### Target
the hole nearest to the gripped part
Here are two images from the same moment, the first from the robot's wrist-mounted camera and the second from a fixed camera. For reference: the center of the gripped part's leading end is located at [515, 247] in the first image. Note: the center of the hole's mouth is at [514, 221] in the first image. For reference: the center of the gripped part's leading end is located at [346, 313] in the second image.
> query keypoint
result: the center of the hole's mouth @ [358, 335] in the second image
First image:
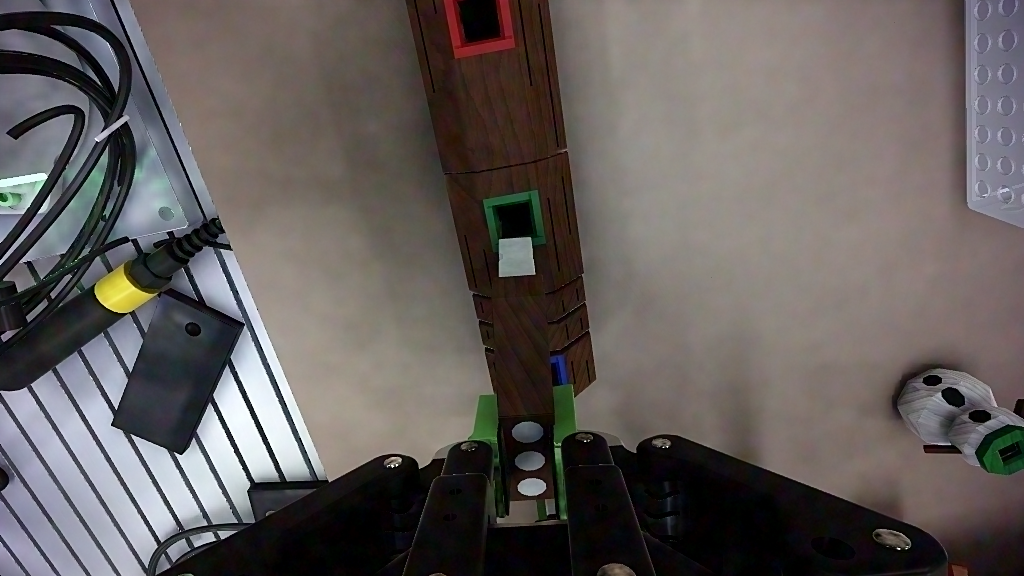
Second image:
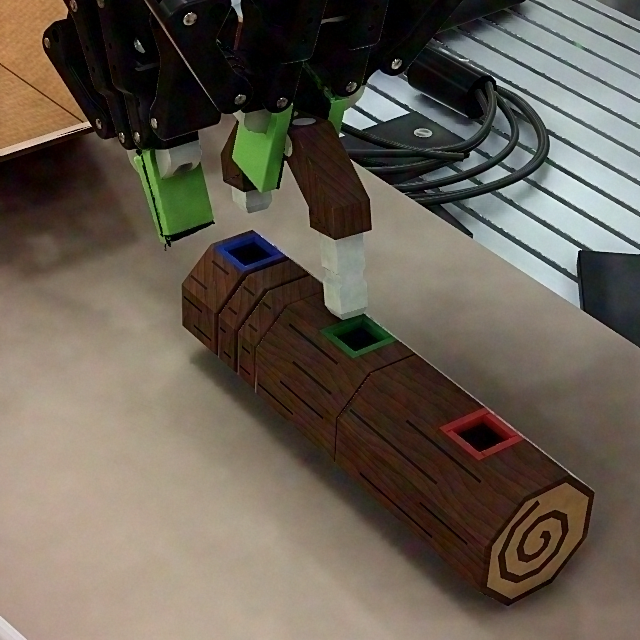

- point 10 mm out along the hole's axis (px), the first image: [515, 228]
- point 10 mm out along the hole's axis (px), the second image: [359, 313]
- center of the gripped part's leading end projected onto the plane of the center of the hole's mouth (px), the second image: [346, 322]
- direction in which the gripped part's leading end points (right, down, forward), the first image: [-0.02, -0.55, 0.83]
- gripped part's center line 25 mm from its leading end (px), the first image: [517, 283]
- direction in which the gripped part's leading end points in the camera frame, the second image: [0.07, 0.92, 0.40]

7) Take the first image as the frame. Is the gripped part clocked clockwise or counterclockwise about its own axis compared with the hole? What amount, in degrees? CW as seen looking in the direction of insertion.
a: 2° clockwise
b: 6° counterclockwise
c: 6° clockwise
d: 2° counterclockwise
c

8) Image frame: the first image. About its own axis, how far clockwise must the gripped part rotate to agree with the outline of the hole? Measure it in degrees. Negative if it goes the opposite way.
-6

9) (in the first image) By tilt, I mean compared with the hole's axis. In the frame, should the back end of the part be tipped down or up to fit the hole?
up

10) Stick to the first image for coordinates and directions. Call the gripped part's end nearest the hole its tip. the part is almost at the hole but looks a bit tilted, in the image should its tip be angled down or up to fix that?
its tip should be angled down.
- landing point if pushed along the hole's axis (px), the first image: [515, 245]
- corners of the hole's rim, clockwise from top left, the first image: [493, 207], [530, 200], [536, 236], [500, 242]

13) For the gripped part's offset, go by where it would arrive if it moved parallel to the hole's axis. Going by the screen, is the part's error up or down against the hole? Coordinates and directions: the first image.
The error is down on the screen.

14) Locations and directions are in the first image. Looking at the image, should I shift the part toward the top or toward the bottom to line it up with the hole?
Shift it toward the top of the image.
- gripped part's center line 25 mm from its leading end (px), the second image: [342, 251]

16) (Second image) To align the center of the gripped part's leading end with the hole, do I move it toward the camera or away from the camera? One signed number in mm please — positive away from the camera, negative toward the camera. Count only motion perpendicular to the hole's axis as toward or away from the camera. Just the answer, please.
-8

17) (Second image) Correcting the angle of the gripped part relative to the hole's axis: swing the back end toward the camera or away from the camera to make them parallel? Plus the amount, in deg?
11° toward

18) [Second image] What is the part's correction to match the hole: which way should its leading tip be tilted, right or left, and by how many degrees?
Left, 7 degrees

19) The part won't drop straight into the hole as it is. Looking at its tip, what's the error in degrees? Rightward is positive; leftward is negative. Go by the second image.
+7°
